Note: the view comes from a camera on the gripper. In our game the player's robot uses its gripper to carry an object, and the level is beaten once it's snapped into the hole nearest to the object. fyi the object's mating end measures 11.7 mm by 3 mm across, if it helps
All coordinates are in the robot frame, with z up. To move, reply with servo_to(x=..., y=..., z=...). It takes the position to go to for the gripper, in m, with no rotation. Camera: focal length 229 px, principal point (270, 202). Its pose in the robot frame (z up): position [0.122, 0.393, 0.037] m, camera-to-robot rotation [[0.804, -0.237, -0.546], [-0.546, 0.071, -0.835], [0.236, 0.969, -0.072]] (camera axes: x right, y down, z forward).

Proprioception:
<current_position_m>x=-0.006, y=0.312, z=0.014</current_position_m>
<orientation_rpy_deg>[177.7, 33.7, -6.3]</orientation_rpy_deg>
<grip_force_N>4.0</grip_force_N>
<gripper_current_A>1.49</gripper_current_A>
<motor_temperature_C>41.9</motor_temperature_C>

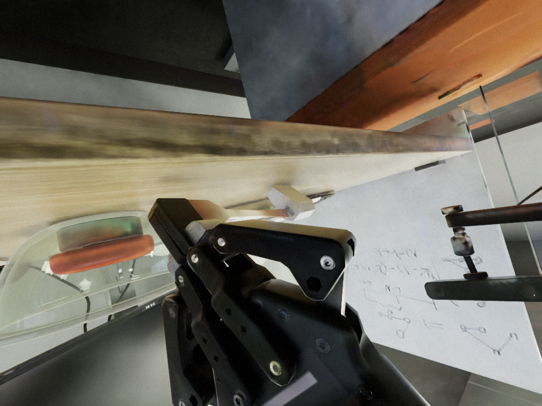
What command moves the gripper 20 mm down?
servo_to(x=-0.006, y=0.312, z=-0.006)
